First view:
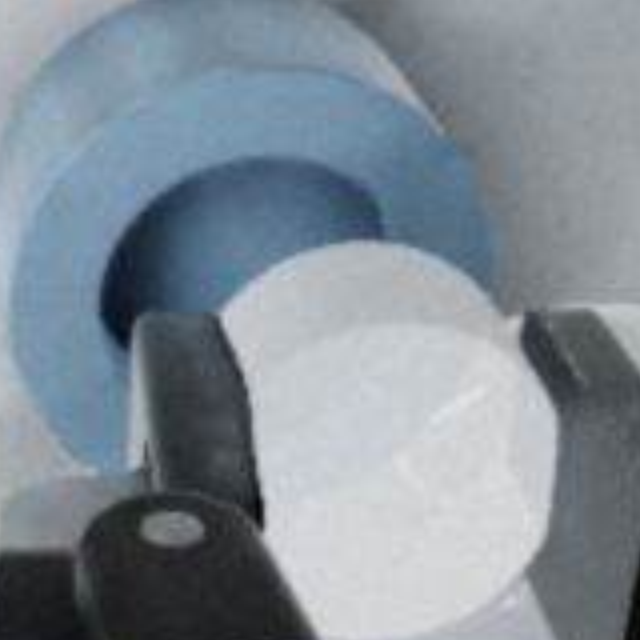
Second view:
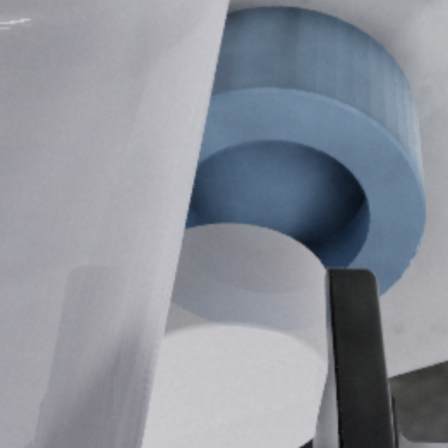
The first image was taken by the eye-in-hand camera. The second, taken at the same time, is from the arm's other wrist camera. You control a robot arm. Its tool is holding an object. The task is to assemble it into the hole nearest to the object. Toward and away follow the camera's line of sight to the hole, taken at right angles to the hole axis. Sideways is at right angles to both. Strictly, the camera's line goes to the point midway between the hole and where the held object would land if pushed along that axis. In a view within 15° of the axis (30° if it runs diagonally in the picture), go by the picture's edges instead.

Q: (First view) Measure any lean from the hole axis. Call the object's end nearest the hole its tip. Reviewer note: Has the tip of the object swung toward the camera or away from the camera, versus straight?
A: The tip has swung 5° away from the camera.
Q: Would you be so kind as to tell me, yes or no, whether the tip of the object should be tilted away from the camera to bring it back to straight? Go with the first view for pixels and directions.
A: No
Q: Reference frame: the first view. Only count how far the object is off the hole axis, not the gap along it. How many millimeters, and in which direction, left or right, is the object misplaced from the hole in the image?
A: 4.6 mm, right
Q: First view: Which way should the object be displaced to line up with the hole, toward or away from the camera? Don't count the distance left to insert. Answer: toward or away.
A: toward
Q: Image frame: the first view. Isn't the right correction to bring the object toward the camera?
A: Yes
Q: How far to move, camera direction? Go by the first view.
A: 2.6 mm toward the camera.
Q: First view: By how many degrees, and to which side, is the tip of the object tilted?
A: 2° to the right
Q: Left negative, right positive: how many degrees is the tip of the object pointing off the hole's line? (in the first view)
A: 2°
